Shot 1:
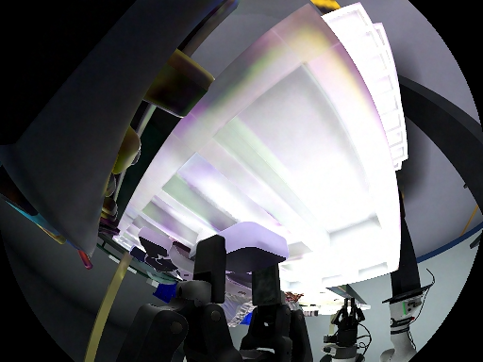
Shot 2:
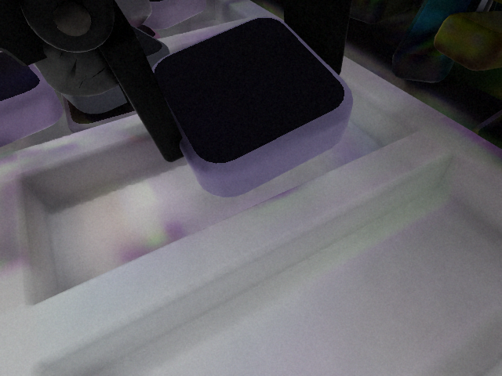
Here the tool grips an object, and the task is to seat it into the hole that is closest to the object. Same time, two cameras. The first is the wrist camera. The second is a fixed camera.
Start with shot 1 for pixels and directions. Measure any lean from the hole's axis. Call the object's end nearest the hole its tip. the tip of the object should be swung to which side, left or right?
right

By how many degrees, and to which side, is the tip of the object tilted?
16° to the left

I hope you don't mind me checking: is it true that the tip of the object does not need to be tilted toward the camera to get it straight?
No

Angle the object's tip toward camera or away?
toward

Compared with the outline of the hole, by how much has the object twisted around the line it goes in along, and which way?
Clockwise, 2°.

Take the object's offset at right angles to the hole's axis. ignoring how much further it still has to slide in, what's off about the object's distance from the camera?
it's too close

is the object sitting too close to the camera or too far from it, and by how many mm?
too close to the camera, 8 mm
